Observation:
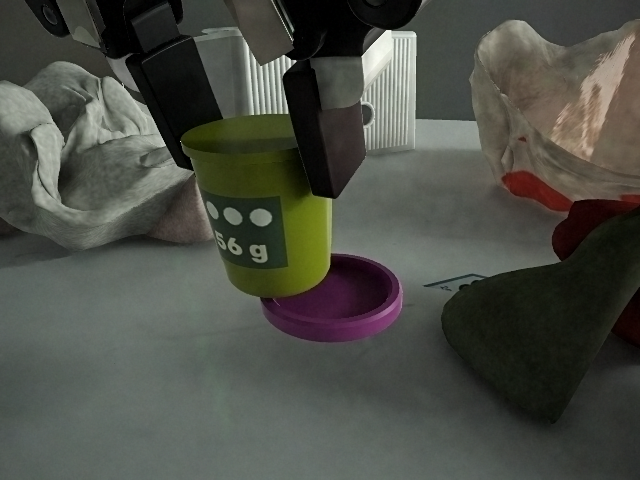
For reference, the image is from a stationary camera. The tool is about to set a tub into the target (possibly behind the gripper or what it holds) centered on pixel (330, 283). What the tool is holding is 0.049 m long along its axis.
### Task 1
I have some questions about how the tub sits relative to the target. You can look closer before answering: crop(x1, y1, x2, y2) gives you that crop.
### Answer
crop(110, 30, 450, 370)
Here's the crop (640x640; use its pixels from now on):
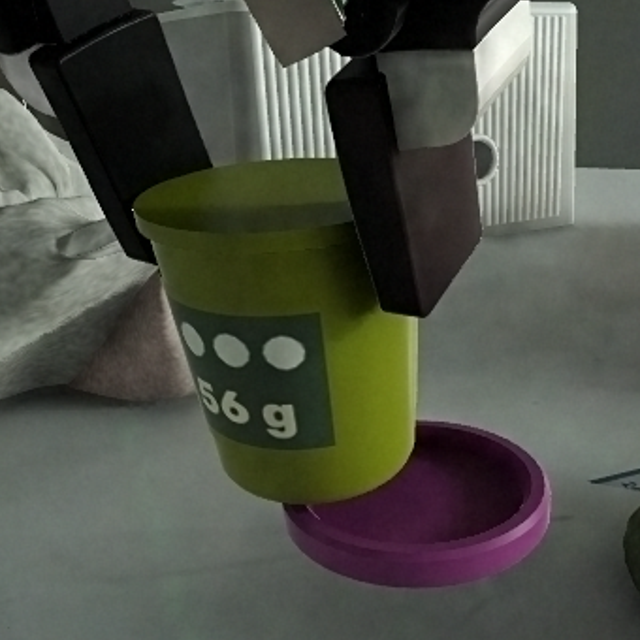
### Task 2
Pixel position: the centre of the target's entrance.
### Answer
(414, 476)
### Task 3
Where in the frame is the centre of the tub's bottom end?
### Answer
(318, 447)
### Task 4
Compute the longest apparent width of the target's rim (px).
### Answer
226
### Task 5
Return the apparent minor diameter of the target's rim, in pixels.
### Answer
113
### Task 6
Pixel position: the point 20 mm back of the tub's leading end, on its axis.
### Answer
(308, 353)
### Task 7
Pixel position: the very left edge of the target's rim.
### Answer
(300, 481)
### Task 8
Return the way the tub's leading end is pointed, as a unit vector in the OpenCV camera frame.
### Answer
[0.04, 0.87, 0.48]
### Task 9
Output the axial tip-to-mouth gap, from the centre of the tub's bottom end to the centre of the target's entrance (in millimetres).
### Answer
3.7
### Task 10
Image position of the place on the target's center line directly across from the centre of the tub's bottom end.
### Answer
(414, 459)
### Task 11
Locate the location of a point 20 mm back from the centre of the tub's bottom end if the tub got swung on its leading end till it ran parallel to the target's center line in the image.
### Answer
(312, 349)
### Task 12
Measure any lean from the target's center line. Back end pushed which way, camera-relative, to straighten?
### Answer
Away from the camera.
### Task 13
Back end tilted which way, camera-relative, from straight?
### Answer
Toward the camera.
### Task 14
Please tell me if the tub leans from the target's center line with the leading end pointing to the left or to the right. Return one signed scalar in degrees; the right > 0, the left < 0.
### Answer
2
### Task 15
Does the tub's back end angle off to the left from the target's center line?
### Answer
yes
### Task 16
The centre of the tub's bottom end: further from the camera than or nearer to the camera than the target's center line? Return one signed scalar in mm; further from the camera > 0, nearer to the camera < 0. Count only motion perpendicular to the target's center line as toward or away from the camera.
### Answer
6.3
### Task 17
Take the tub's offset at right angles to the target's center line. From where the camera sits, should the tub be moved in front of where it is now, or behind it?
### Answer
in front
